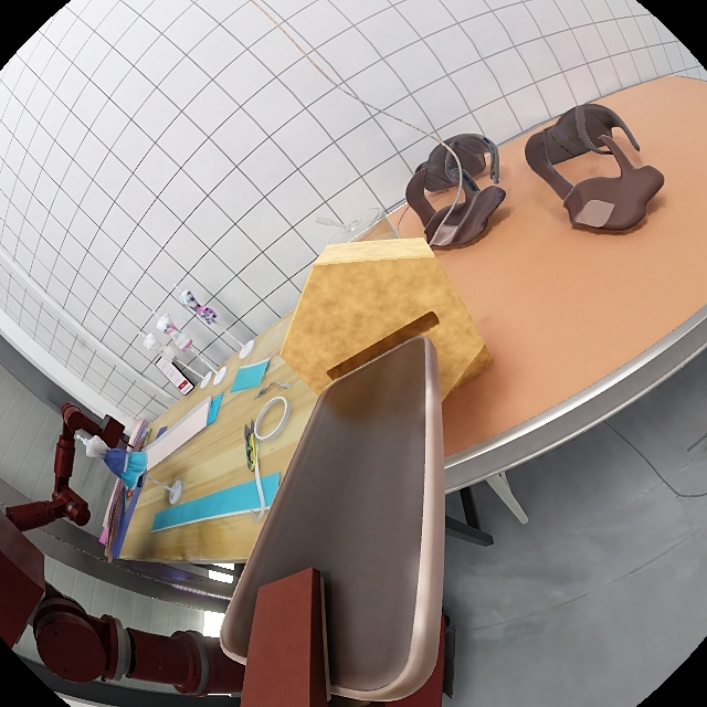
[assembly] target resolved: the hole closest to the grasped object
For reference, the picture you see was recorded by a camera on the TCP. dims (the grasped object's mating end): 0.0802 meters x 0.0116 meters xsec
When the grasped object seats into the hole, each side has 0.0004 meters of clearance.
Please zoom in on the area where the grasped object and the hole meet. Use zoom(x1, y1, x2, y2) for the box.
zoom(220, 270, 590, 640)
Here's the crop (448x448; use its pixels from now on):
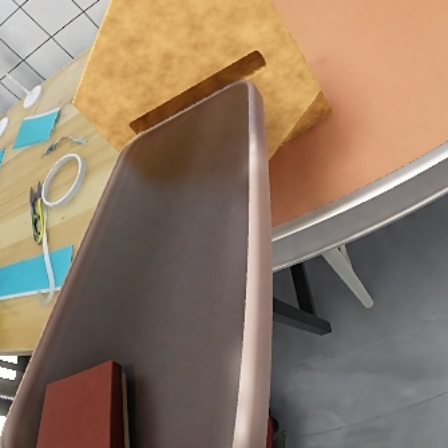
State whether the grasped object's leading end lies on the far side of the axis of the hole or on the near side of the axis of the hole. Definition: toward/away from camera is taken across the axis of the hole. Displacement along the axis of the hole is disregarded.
far side
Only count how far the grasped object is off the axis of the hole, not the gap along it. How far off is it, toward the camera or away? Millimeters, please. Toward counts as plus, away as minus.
-5.4 mm
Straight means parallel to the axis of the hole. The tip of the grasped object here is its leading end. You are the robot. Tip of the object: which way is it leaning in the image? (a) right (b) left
a
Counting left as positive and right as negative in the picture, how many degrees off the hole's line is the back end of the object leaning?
6°
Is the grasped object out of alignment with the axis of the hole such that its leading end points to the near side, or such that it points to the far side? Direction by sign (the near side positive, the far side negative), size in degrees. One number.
-1
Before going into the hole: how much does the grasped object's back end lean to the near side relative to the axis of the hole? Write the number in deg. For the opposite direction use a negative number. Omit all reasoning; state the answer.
1
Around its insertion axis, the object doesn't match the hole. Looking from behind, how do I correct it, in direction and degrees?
Clockwise by 2°
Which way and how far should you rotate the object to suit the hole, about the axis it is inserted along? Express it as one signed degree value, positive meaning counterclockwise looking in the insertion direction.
-2°
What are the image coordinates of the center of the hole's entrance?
(195, 97)
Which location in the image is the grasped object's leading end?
(188, 116)
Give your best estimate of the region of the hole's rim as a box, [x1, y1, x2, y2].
[127, 48, 269, 139]
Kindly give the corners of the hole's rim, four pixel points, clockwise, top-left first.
(127, 124), (257, 48), (269, 67), (141, 139)
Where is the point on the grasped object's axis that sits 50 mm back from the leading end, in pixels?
(172, 184)
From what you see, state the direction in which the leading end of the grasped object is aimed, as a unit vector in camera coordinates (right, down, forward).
[0.18, -0.51, 0.84]
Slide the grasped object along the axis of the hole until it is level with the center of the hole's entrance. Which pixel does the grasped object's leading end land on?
(189, 106)
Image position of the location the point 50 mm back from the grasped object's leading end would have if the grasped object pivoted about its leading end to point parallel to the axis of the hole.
(185, 187)
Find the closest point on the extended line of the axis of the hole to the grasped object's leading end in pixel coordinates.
(195, 107)
